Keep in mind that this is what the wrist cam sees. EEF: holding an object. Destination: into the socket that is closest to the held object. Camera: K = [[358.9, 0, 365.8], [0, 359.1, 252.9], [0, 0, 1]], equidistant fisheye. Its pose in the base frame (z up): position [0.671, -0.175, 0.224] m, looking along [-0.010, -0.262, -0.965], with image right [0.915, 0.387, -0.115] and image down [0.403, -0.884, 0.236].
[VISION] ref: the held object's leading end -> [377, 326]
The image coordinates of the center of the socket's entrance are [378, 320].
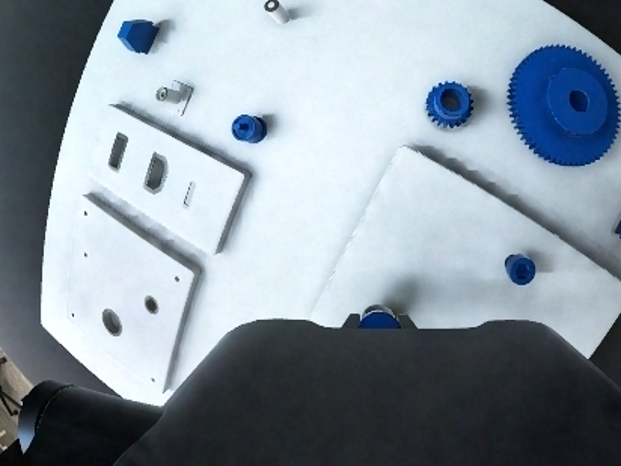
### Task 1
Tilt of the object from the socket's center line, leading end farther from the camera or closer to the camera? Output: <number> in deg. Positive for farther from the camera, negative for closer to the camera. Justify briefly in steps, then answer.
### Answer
Leading end at [377, 326]
10 mm back along its center line: [377, 327]
If it were straight, that would be at [375, 335]
The difference has a component of 7.5 px closer to the camera
At about 1.93 px/mm, that's 7.5 / 1.93 = 3.9 mm
Its tail end leans asin(3.9 / 10) = 23° that way, so its leading end points farther from the camera
=> 23

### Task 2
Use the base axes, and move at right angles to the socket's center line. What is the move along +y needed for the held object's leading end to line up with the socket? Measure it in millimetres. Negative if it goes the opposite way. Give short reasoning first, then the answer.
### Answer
Move right ≈ -0.2 mm, along [0.97, 0.23, 0.00]
Move farther from the camera ≈ -0.2 mm, along [0.23, -0.97, 0.00]
y: -0.2 × 0.23 + -0.2 × -0.97 = 0.1 mm
=> 0.1

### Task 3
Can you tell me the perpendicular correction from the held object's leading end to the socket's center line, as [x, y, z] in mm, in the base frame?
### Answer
[-0.2, 0.1, 0.0]

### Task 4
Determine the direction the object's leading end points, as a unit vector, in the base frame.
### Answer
[0.07, -0.38, -0.92]

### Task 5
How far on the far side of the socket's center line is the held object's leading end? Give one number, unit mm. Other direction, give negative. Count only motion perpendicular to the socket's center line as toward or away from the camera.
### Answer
0.2

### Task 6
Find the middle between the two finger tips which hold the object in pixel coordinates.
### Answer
[375, 322]

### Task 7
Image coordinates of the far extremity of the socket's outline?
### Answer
[375, 334]

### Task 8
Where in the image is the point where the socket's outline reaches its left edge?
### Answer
[361, 316]

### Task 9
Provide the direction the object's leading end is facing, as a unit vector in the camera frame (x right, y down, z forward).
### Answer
[0.02, 0.15, 0.99]

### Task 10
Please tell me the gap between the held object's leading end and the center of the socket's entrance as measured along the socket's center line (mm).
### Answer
7.2 mm

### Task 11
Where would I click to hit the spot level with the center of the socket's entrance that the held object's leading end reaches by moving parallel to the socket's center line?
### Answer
[378, 320]
